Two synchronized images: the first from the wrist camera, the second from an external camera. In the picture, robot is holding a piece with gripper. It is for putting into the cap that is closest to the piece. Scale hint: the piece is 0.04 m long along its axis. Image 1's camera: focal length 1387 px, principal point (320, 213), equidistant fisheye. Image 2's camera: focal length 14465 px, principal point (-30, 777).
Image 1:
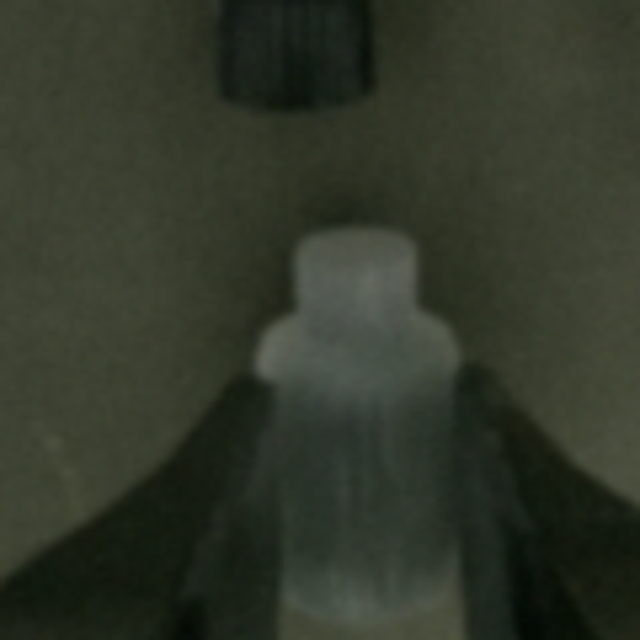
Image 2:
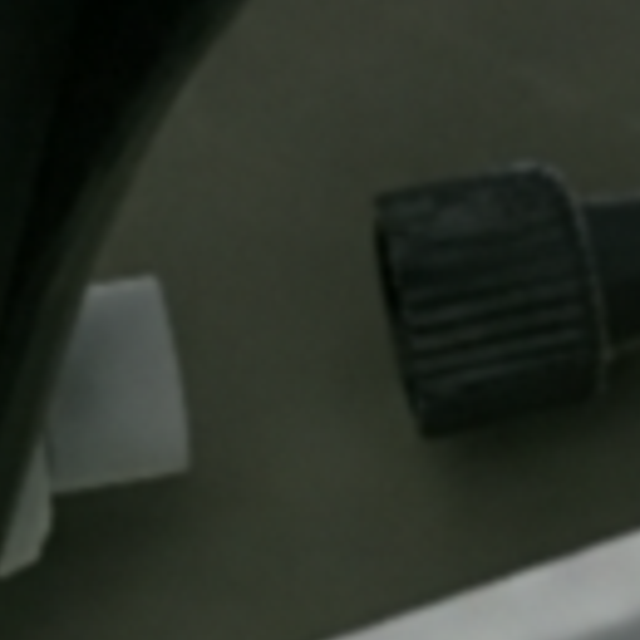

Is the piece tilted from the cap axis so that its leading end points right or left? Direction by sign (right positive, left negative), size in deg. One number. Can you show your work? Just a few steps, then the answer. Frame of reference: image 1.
Leading end at (355, 248)
30 mm back along its center line: (361, 504)
If it were straight, that would be at (363, 499)
The difference has a component of 2.6 px left
At about 9.14 px/mm, that's 2.6 / 9.14 = 0.3 mm
Its rear end leans asin(0.3 / 30) = 1° that way, so its leading end points right
Answer: +1

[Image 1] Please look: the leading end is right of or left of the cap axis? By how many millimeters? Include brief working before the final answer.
Leading end at (355, 248), cap at (297, 91)
Gap along the axis ≈ 14.8 mm
Pushed straight in, it lands at (349, 106)
Its miss has a component of 51.6 px right
Scale that way ≈ 10.16 px/mm
Offset = 51.6 / 10.16 = 5.1 mm
Answer: 5.1 mm right

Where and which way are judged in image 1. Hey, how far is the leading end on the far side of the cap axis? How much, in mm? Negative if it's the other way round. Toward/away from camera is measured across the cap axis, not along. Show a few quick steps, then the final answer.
Image 1: leading end at (355, 248), cap at (297, 91)
Image 2: leading end at (169, 373), cap at (396, 318)
Let g be the gap along the axis, d the offset away from image 1's camera, and s the offset to the right in image 1
s ≈ 5.1 mm
In image 1 it looks 15.9 mm out along the axis: 0.96 g - 0.28 d + 0.01 s = 15.9
In image 2 it looks 0.5 mm across the axis (down is positive): 0.6 d + 0.8 s = 0.5
Solving: g = 14.8 mm, d = -6.0 mm
Answer: -6.0

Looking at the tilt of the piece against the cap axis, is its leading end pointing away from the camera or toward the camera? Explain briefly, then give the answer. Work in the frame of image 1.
Leading end at (355, 248)
30 mm back along its center line: (361, 504)
If it were straight, that would be at (363, 499)
The difference has a component of 5.5 px toward the camera
At about 5.02 px/mm, that's 5.5 / 5.02 = 1.1 mm
Its rear end leans asin(1.1 / 30) = 2° that way, so its leading end points away from the camera
Answer: Away
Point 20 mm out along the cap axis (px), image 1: (306, 273)
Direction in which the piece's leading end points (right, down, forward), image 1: [-0.03, -0.94, -0.33]
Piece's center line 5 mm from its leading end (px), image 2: (88, 387)
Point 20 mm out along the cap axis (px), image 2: (76, 383)
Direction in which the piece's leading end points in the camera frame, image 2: [0.98, -0.17, 0.07]
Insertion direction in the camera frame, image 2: [0.98, -0.20, 0.05]
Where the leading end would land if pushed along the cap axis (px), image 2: (408, 324)

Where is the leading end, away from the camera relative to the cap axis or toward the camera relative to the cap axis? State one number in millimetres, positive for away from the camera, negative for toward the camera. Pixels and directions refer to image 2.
-7.8

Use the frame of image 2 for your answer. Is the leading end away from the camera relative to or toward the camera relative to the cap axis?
Toward
